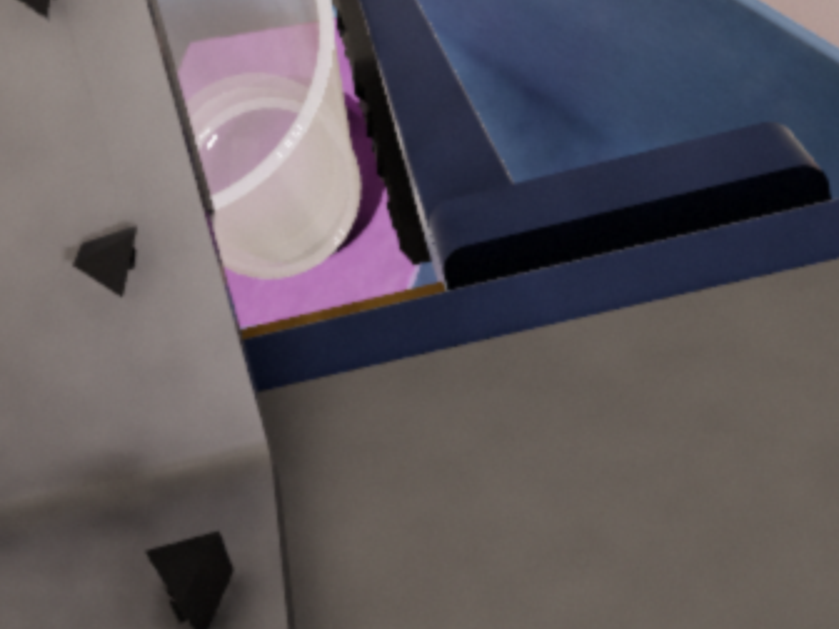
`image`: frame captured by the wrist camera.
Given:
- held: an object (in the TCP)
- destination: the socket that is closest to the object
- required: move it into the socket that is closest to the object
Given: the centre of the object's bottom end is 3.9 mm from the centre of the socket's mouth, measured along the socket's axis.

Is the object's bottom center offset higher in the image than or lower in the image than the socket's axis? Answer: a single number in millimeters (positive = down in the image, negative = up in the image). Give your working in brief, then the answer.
Bottom at (269, 187), socket at (290, 168)
Gap along the axis ≈ 3.9 mm
Pushed straight in, it lands at (271, 189)
Its miss has a component of 20.9 px down in the image
Scale that way ≈ 5.28 px/mm
Offset = 20.9 / 5.28 = 4.0 mm
So: 4.0
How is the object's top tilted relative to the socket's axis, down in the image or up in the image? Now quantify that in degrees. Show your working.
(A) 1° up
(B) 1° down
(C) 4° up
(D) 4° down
Bottom at (269, 187)
50 mm back along its center line: (222, 130)
If it were straight, that would be at (235, 153)
The difference has a component of 23.7 px up in the image
At about 6.44 px/mm, that's 23.7 / 6.44 = 3.7 mm
Its top leans asin(3.7 / 50) = 4° that way, so its bottom points down in the image
So: C
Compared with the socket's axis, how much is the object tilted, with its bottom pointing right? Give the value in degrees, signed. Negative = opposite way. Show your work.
Bottom at (269, 187)
50 mm back along its center line: (222, 130)
If it were straight, that would be at (235, 153)
The difference has a component of 12.9 px left
At about 6.43 px/mm, that's 12.9 / 6.43 = 2.0 mm
Its top leans asin(2.0 / 50) = 2° that way, so its bottom points right
So: 2
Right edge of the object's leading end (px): (361, 184)
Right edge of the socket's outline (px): (386, 165)
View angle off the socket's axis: 8°
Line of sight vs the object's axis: 13°
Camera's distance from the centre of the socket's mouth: 27.7 cm
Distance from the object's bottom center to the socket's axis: 5.4 mm
